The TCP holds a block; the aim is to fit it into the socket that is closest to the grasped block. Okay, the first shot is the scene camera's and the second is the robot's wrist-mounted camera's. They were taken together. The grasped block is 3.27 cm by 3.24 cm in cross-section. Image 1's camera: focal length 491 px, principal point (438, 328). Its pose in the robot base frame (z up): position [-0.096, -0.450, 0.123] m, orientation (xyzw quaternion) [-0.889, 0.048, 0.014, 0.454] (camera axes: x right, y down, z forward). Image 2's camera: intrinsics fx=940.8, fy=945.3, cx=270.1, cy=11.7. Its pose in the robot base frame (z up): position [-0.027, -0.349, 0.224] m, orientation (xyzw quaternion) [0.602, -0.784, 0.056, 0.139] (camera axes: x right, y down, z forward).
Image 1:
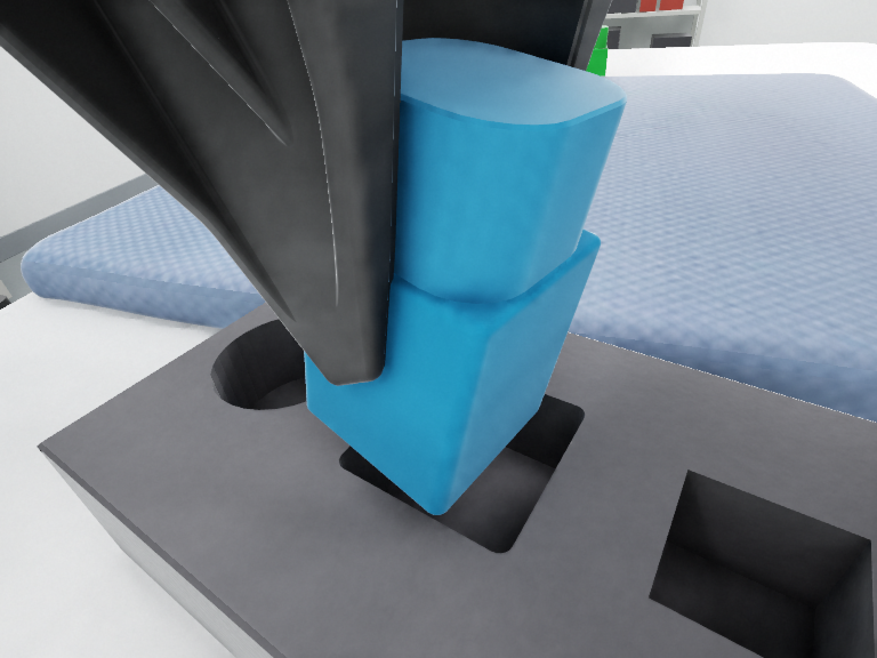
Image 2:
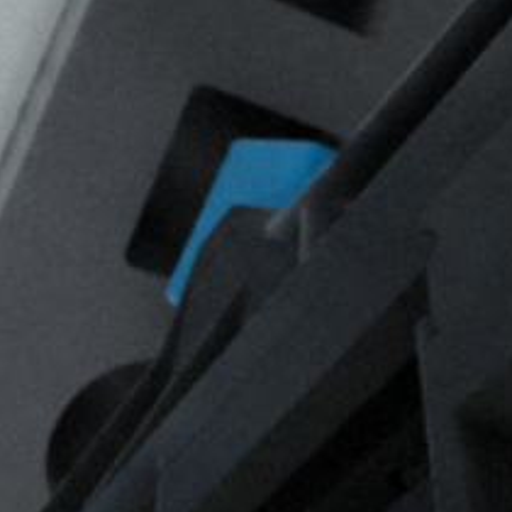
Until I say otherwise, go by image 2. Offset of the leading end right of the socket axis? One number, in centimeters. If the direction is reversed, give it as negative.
0.28
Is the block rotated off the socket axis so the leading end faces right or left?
left
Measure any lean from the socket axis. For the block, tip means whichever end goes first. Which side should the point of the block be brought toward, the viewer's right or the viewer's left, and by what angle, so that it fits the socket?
The viewer's right, 3°
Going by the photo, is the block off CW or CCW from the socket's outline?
It's off 6° CW.
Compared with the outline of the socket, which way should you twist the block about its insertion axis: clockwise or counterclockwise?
Twist it counterclockwise.
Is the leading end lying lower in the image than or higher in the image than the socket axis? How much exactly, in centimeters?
0.66 cm lower
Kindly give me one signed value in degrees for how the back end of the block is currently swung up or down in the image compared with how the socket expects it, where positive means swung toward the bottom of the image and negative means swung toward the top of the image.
-12°
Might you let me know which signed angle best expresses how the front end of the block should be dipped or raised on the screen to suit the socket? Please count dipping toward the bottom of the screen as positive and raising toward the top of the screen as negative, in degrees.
-12°
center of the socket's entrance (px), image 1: (465, 435)
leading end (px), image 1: (426, 406)
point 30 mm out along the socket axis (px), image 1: (458, 314)
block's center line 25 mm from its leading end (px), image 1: (444, 303)
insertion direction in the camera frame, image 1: [0.07, 0.81, 0.59]
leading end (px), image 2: (274, 250)
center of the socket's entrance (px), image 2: (245, 202)
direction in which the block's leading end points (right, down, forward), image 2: [-0.33, 0.13, 0.93]
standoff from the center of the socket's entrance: 1.05 cm
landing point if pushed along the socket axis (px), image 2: (259, 233)
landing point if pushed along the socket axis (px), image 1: (431, 443)
